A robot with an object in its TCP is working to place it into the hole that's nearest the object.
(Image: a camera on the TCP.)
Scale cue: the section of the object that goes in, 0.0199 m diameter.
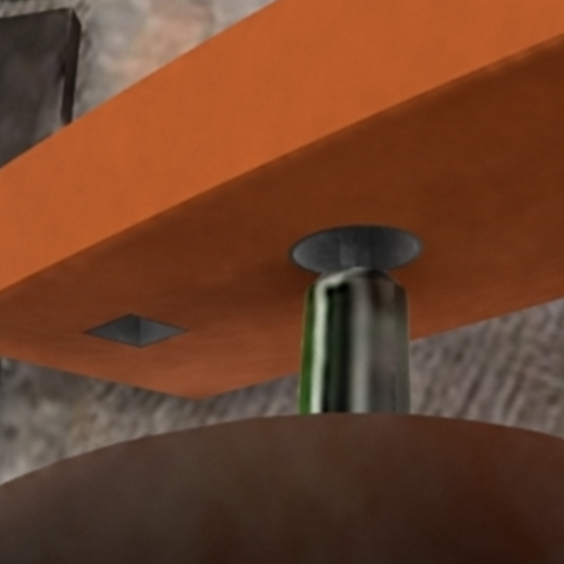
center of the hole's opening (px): [356, 252]
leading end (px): [356, 279]
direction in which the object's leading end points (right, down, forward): [0.03, -0.96, 0.27]
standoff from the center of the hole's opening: 4 mm
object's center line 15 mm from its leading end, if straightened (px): [361, 354]
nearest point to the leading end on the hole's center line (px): [357, 271]
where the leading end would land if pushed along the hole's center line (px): [355, 260]
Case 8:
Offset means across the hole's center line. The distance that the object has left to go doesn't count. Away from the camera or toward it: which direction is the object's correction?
Toward the camera.
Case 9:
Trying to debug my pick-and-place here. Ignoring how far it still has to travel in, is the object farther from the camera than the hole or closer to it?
Farther
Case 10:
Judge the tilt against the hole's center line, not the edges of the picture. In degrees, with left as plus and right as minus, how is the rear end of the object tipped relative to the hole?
+4°
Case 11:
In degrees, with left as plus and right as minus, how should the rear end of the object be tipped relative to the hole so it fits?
-4°
